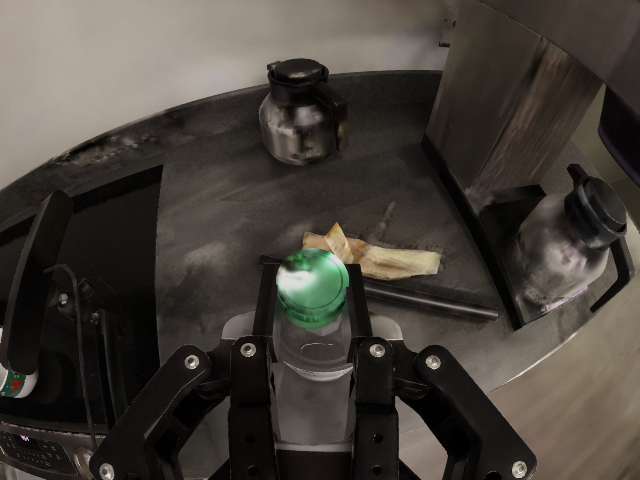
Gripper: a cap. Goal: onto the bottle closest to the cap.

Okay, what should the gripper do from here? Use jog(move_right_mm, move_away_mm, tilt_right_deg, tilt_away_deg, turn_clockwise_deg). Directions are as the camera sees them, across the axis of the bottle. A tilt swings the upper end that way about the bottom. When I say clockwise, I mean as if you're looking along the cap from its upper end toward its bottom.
jog(4.7, 2.9, -1, 0, 0)

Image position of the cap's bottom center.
(311, 297)

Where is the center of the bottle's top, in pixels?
(321, 307)

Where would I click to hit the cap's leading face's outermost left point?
(278, 297)

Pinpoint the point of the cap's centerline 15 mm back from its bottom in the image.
(311, 284)

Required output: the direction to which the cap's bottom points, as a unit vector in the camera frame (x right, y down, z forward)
[-0.03, 0.53, 0.85]

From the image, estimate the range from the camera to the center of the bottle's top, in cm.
15.7 cm

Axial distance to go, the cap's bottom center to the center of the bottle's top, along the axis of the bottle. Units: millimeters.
25 mm

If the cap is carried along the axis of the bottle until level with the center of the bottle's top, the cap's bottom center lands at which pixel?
(313, 312)

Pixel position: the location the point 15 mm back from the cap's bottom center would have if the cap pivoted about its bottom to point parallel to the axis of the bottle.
(310, 284)

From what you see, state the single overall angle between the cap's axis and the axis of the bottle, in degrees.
1.5°
